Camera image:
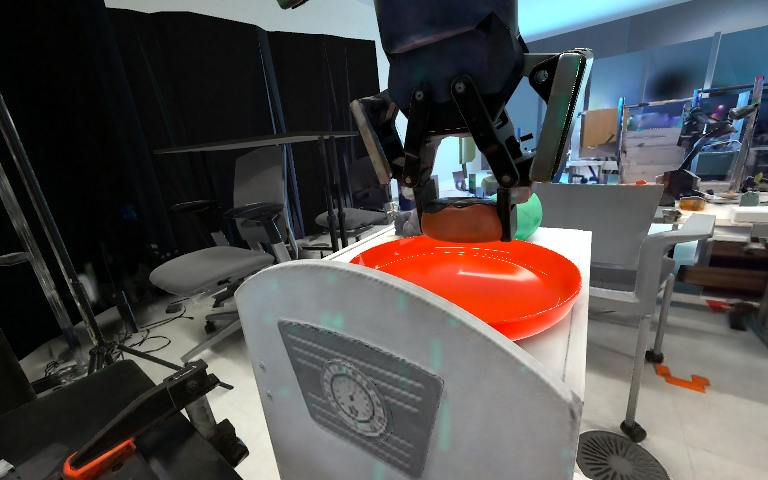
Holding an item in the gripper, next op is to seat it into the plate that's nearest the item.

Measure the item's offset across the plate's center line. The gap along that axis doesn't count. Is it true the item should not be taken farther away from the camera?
No
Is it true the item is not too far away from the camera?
Yes
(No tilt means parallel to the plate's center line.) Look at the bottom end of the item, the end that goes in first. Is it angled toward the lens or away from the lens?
toward
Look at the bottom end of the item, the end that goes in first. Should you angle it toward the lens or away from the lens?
away
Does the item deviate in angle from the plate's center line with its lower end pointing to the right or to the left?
Left
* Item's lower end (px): x=463, y=237
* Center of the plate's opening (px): x=452, y=265
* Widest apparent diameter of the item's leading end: 79 px
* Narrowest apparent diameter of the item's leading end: 13 px
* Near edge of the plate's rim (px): x=450, y=325
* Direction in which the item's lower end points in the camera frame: [0.01, 0.98, 0.18]
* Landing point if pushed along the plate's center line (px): x=463, y=276
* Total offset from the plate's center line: 25 mm
